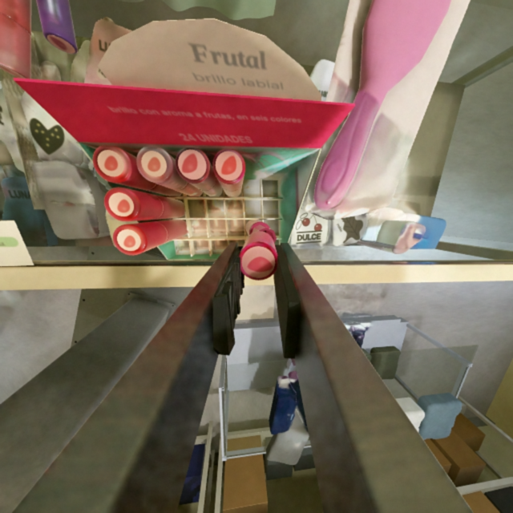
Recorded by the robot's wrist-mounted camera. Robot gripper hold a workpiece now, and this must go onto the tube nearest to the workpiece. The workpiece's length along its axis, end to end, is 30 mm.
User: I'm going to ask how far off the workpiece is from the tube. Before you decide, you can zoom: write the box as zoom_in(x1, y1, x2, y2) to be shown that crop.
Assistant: zoom_in(200, 190, 300, 290)
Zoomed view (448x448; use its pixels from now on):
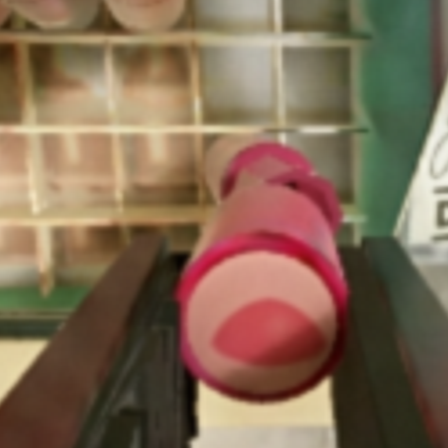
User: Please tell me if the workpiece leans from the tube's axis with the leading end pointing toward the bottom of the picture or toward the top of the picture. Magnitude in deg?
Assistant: Up, 3 degrees
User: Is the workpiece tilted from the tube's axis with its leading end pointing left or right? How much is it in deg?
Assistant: Right, 8 degrees
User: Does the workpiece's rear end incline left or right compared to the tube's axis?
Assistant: Left
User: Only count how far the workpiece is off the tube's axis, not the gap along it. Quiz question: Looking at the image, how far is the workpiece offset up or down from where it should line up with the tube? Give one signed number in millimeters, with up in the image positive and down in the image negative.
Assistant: -3.6 mm
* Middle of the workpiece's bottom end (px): (266, 248)
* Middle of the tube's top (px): (296, 216)
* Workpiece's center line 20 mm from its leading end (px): (263, 293)
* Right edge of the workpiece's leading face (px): (332, 249)
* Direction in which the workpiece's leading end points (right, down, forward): [0.03, -0.29, 0.96]
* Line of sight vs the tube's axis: 13 degrees
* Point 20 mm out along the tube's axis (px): (327, 241)
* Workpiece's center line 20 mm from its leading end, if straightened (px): (291, 283)
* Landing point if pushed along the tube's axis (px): (262, 243)
